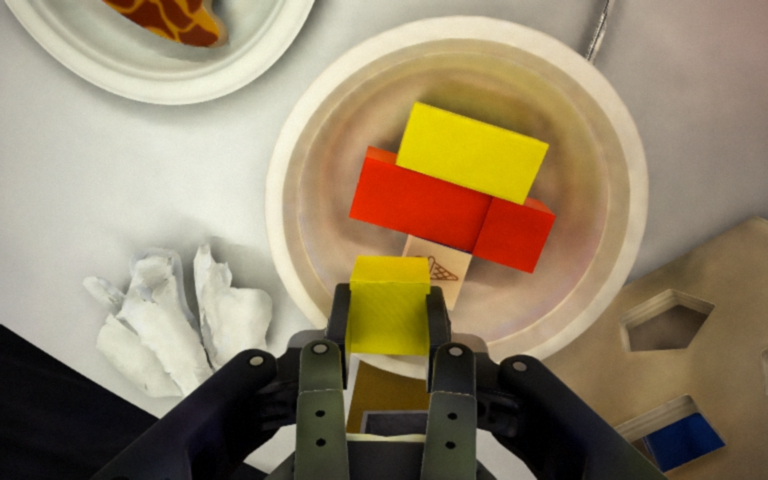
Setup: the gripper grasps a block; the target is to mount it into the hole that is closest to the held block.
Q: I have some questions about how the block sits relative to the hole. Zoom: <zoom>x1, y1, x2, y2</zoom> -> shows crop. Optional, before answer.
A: <zoom>230, 170, 540, 480</zoom>
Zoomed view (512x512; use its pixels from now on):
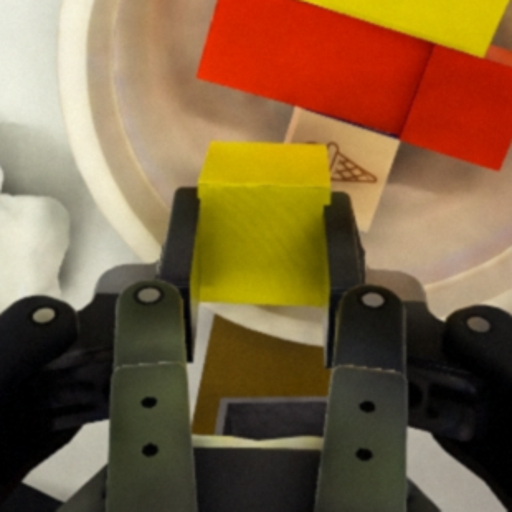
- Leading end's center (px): (263, 275)
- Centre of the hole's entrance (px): (278, 440)
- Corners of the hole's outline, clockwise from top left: (227, 402), (335, 401), (337, 484), (214, 484)
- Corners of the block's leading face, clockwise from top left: (209, 246), (322, 250), (325, 308), (197, 303)
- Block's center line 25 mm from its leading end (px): (265, 181)
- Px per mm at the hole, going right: 3.6
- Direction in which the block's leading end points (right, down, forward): [-0.02, 0.96, 0.29]
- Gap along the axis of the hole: 55 mm
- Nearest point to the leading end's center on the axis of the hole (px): (264, 266)
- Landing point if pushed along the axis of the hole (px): (278, 451)
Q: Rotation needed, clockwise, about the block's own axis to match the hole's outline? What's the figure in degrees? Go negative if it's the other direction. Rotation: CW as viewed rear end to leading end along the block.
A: 2
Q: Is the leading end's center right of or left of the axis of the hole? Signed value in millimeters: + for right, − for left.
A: 0
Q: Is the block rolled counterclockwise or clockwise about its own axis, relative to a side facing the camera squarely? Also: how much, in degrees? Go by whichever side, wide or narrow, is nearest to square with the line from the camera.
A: Clockwise, 2°
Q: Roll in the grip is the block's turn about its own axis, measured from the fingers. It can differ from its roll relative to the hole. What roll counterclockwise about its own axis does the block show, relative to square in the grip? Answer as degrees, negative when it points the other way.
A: -2
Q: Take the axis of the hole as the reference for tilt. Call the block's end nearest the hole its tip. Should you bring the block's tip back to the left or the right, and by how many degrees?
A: The right, 5°
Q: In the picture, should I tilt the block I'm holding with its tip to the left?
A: No
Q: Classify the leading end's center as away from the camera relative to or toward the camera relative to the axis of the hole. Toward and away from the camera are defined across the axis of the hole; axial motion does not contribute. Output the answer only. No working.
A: Toward
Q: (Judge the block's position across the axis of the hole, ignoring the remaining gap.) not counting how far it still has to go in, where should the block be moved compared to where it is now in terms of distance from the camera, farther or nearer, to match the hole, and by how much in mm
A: farther, 4 mm
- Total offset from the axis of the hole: 4 mm
